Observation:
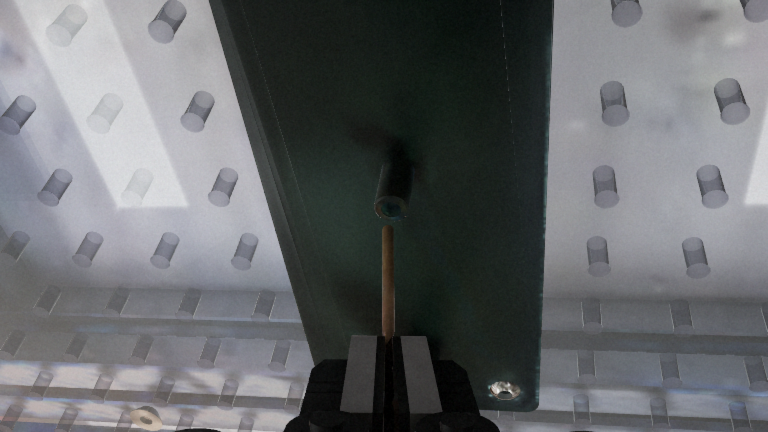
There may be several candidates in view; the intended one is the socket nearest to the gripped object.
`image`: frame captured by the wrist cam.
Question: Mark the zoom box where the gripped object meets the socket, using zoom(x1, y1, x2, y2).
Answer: zoom(330, 140, 520, 330)
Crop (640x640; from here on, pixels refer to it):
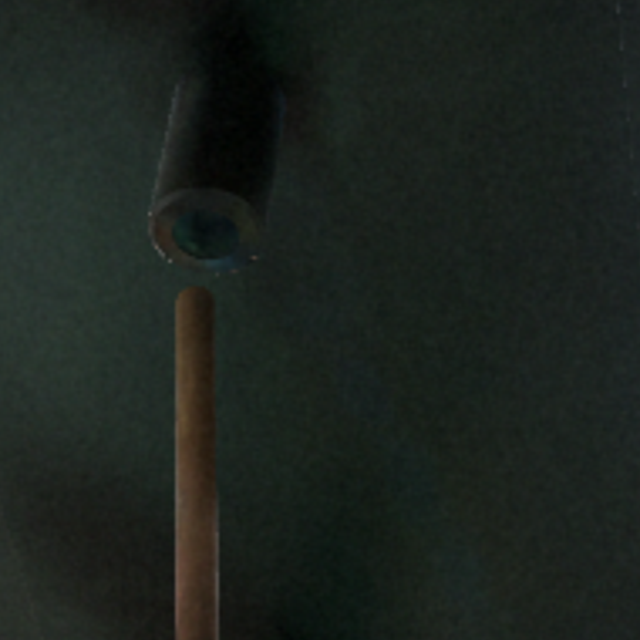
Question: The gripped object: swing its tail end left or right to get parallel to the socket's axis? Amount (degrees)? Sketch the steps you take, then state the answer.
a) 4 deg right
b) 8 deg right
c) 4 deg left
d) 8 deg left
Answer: Leading end at (195, 297)
20 mm back along its center line: (196, 541)
If it were straight, that would be at (154, 528)
The difference has a component of 44.1 px right
At about 16.62 px/mm, that's 44.1 / 16.62 = 2.7 mm
Its tail end leans asin(2.7 / 20) = 8° that way, so its leading end points left
=> d
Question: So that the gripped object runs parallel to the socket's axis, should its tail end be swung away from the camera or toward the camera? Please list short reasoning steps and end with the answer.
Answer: If it were straight, the gripped object would be seen about 45° from end-on
It's seen about 47° from end-on
Its tail end leans 47 - 45 = 2° away from the camera, so its leading end points toward the camera
=> toward
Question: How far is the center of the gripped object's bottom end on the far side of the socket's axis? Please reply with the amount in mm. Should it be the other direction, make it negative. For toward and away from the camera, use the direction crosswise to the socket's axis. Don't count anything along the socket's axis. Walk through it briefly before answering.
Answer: Leading end at (195, 297), socket at (205, 235)
Gap along the axis ≈ 6.1 mm
Pushed straight in, it lands at (207, 234)
Its miss has a component of 1.4 px toward the camera
Scale that way ≈ 10.78 px/mm
Offset = 1.4 / 10.78 = 0.1 mm
=> -0.1
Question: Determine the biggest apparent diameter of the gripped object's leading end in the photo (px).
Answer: 38
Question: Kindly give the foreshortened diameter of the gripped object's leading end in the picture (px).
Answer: 26
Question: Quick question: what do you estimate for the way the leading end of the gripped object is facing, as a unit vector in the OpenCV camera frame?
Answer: [0.00, -0.73, 0.69]
